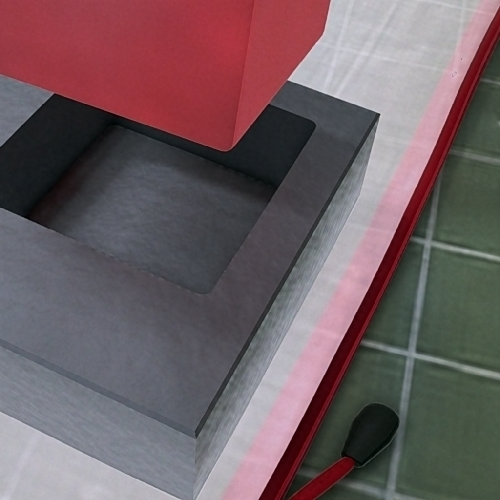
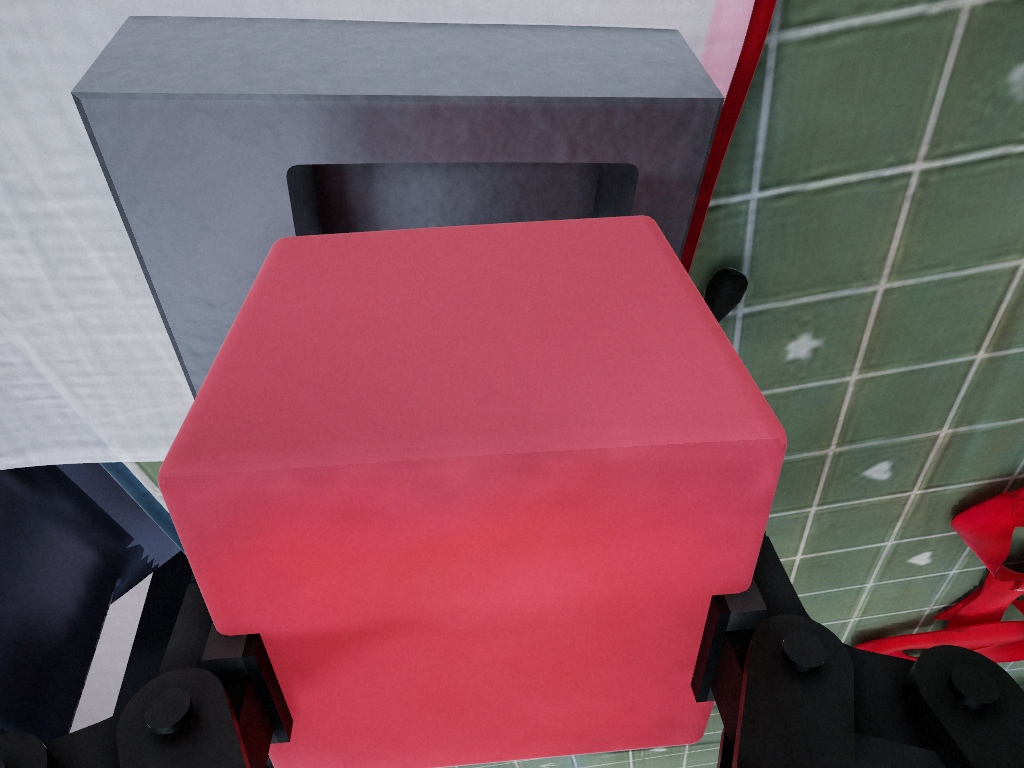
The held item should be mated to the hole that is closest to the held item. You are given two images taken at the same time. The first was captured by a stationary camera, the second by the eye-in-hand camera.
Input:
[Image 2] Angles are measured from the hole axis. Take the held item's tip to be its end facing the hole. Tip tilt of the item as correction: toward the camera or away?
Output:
As correction, the tip should be tilted 10° toward the camera.

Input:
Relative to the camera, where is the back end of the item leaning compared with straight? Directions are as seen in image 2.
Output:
Toward the camera

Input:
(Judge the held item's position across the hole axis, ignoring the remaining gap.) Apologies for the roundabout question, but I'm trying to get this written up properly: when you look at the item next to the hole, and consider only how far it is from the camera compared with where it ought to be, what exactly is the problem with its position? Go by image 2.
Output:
It's too close to the camera

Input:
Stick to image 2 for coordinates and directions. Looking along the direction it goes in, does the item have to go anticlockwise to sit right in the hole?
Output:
No

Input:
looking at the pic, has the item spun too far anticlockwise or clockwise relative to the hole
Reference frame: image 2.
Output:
anticlockwise
